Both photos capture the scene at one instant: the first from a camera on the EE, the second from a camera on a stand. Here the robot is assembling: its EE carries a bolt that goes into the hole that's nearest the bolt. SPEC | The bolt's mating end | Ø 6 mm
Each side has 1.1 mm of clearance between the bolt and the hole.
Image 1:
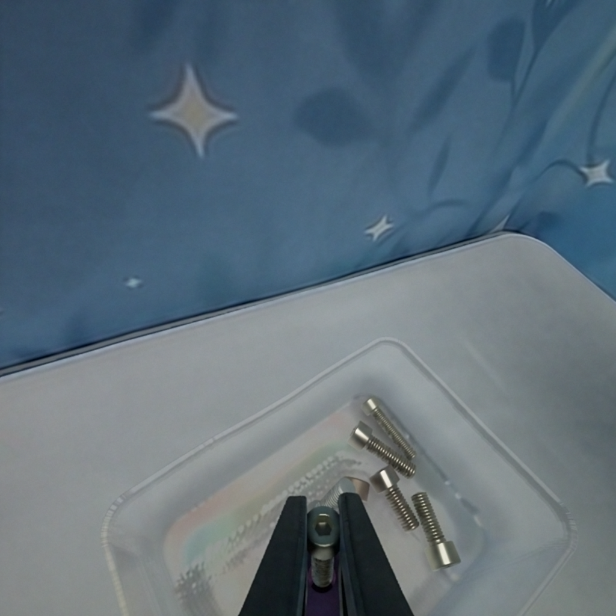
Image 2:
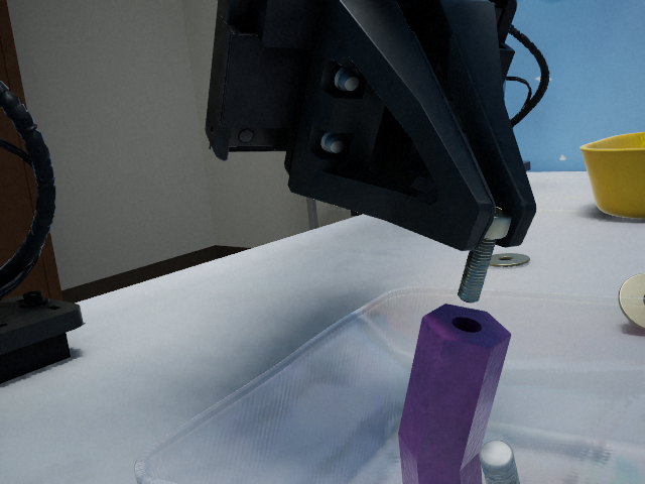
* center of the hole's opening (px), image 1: [321, 576]
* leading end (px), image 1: [322, 575]
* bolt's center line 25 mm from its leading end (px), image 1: [323, 529]
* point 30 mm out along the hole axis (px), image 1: [320, 533]
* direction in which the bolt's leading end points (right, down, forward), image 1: [0.01, 0.85, 0.52]
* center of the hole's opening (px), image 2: [466, 324]
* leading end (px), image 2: [467, 298]
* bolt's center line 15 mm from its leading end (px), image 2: [481, 250]
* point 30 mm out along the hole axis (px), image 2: [490, 223]
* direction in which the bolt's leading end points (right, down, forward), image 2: [-0.14, 0.88, 0.46]
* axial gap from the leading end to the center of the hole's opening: 7 mm
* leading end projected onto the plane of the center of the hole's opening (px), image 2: [462, 321]
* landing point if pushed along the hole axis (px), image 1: [322, 584]
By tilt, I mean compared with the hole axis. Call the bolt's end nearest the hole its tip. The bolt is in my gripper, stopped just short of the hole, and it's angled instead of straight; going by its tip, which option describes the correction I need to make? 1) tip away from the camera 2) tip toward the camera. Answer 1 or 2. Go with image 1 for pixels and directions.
1
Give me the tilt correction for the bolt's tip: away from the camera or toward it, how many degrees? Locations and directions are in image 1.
Away from the camera, 5°
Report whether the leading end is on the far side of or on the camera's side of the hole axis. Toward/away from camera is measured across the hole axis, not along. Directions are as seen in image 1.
camera's side
